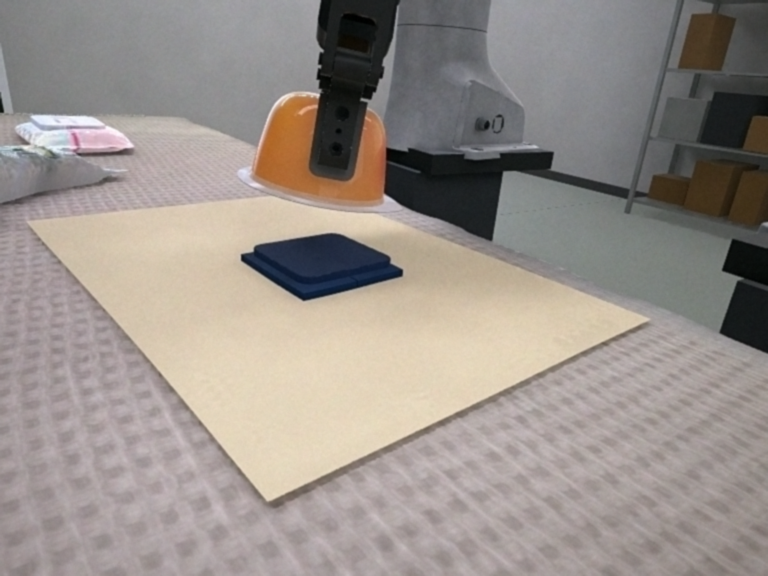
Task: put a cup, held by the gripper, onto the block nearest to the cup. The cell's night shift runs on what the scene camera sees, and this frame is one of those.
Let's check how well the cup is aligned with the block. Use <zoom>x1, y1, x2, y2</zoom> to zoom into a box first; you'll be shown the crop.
<zoom>190, 60, 480, 350</zoom>
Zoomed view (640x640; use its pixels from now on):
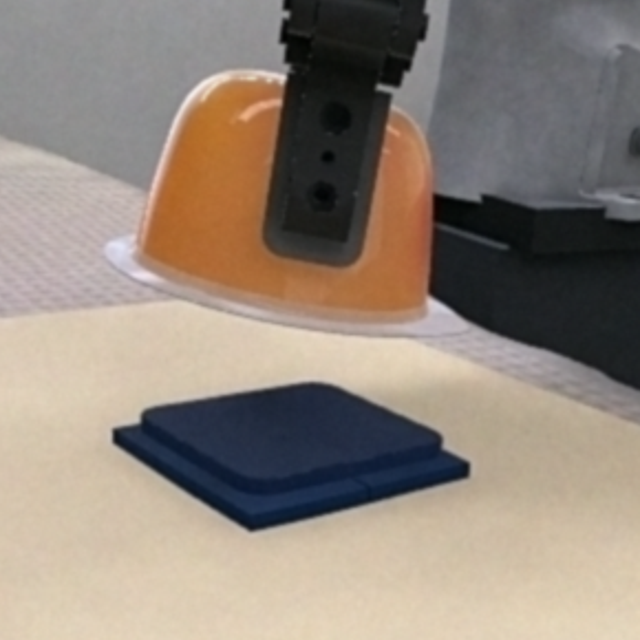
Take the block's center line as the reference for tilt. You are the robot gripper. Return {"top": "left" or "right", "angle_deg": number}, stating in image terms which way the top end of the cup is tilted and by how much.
{"top": "right", "angle_deg": 8}
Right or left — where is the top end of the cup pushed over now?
It is pushed over to the right.
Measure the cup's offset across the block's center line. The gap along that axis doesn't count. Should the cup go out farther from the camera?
No
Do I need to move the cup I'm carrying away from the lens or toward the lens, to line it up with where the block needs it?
I need to move it toward the lens.
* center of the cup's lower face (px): (291, 286)
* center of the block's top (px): (292, 423)
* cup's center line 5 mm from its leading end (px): (294, 267)
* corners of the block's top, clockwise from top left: (127, 409), (321, 378), (457, 438), (253, 483)
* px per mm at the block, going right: 4.0
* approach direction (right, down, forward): [-0.07, 0.92, 0.38]
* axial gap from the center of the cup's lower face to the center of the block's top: 32.9 mm
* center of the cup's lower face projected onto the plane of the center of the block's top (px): (287, 410)
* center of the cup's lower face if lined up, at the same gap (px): (296, 296)
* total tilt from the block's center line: 8°
